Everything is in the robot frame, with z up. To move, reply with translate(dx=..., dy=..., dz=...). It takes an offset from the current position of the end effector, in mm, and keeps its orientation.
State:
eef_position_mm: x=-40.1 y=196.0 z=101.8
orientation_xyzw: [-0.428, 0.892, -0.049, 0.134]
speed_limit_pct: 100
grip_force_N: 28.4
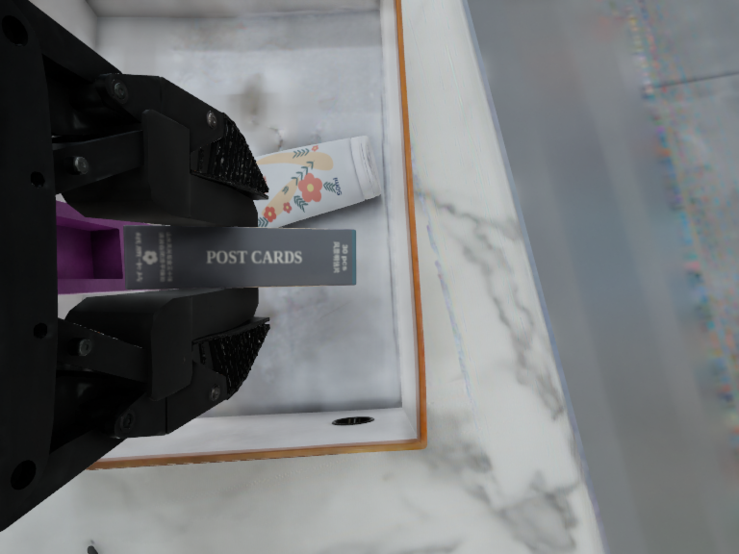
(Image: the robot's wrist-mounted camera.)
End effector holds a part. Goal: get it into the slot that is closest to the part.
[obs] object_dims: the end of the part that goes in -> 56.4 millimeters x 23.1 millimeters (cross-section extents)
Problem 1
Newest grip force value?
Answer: 28.4 N
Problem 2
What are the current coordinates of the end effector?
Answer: x=-40.1 y=196.0 z=101.8
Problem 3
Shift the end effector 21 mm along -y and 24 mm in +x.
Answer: translate(dx=24.0, dy=-21.0, dz=0.0)
